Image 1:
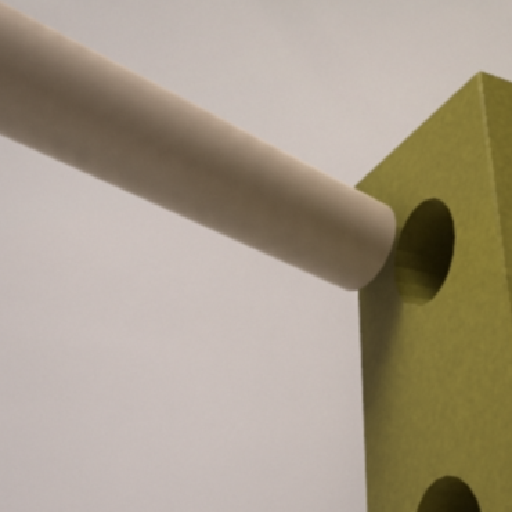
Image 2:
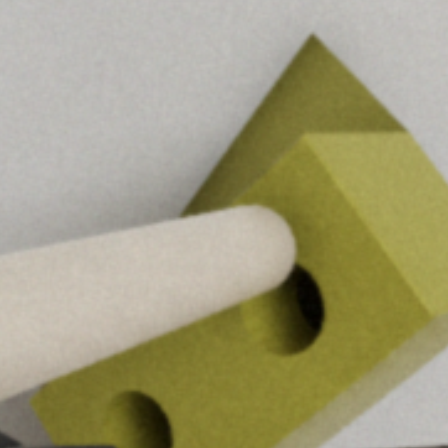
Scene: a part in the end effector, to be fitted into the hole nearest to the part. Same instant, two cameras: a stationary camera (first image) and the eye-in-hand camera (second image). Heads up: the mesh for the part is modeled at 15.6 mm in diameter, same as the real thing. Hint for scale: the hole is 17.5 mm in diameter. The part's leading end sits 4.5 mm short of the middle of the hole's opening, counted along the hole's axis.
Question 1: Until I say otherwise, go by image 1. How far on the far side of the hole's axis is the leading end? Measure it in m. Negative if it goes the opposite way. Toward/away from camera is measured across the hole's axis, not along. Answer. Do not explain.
0.0112
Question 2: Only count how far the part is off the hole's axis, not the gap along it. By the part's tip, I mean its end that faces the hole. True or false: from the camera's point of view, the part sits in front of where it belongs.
False
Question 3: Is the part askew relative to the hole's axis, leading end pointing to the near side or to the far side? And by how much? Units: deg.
Far side, 3°
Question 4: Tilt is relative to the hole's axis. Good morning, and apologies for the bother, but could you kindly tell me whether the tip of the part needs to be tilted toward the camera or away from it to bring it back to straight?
Toward
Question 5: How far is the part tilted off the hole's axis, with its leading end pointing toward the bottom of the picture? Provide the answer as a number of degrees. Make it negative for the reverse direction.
12
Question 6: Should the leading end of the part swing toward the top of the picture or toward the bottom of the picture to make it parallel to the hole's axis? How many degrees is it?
Up, 12°
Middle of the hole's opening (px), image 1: [423, 252]
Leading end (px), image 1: [365, 247]
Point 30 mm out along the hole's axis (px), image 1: [247, 212]
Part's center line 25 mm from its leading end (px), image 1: [237, 184]
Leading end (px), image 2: [253, 249]
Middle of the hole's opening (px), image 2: [281, 307]
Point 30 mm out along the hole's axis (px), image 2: [183, 331]
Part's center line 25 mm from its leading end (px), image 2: [198, 266]
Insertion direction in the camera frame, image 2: [0.46, 0.00, 0.89]
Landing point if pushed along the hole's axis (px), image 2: [267, 246]
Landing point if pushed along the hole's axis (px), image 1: [388, 252]
